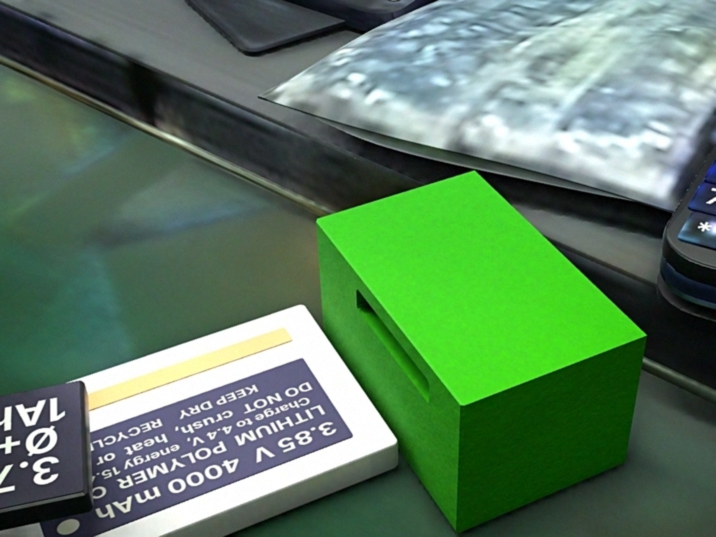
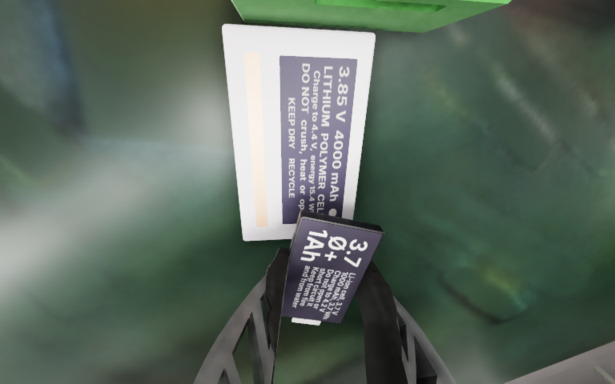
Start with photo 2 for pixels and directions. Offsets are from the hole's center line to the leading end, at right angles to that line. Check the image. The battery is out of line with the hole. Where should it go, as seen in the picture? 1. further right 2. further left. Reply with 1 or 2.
1

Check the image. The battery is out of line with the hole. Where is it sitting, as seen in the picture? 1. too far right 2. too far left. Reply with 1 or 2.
2

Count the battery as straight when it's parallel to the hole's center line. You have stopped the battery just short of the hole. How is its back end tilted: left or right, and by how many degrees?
Left, 13°

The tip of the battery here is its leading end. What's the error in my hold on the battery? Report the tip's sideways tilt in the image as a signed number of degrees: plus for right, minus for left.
13°
